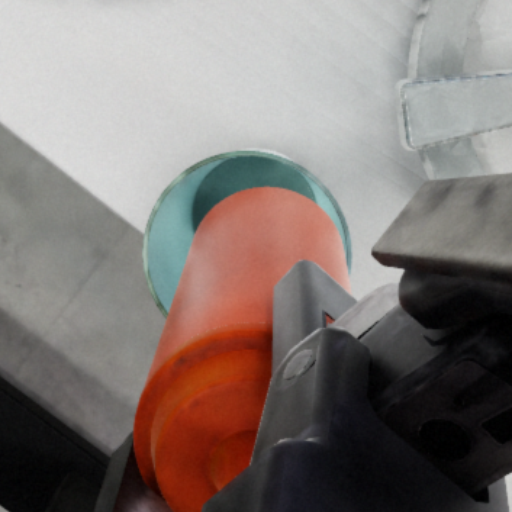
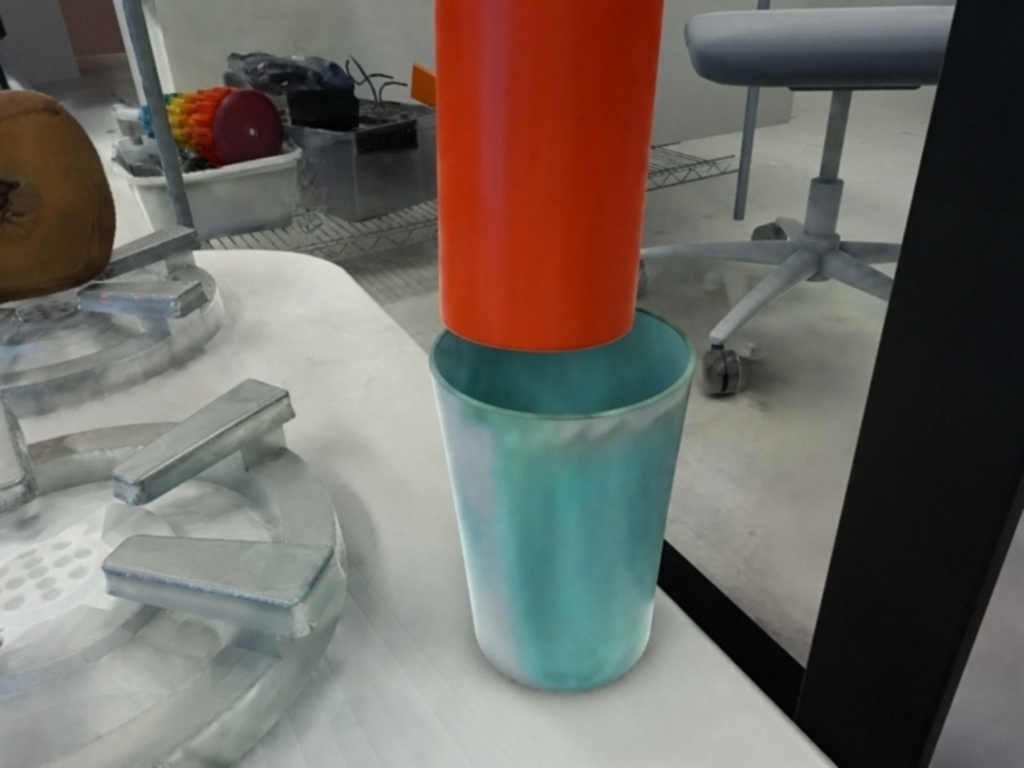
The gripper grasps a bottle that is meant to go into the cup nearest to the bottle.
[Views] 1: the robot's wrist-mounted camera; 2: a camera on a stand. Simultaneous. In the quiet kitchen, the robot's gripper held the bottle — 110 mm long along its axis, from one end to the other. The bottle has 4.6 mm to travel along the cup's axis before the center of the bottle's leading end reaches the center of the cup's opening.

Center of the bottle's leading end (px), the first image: (267, 260)
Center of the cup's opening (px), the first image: (247, 256)
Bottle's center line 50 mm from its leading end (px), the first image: (261, 349)
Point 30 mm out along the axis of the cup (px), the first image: (242, 284)
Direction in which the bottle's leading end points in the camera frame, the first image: [0.02, -0.34, 0.94]
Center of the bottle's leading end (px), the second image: (536, 320)
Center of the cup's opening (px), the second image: (560, 347)
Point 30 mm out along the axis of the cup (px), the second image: (559, 178)
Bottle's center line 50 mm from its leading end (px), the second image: (548, 7)
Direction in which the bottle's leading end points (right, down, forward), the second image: [-0.02, 0.92, 0.39]
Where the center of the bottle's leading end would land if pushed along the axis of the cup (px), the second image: (536, 343)
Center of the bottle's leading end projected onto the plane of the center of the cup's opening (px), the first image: (267, 257)
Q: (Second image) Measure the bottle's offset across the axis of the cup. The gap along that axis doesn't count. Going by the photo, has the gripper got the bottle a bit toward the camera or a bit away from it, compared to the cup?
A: A bit away from the camera, 1.8 mm.
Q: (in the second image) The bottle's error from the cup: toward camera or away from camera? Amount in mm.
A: Away from camera, 1.8 mm.
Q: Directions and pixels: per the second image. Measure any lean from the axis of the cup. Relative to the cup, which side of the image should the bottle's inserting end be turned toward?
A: Right
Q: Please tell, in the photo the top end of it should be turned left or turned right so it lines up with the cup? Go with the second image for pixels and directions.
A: left
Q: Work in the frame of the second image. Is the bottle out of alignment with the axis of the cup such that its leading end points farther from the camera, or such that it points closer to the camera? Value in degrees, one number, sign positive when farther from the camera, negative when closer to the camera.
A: -7
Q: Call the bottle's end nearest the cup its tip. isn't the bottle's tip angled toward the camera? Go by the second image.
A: yes
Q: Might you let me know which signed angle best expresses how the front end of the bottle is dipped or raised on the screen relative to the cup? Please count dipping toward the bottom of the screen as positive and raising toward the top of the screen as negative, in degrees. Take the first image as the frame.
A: -7°
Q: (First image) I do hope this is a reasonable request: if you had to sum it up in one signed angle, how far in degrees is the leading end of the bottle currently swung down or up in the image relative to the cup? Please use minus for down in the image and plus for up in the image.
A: +7°
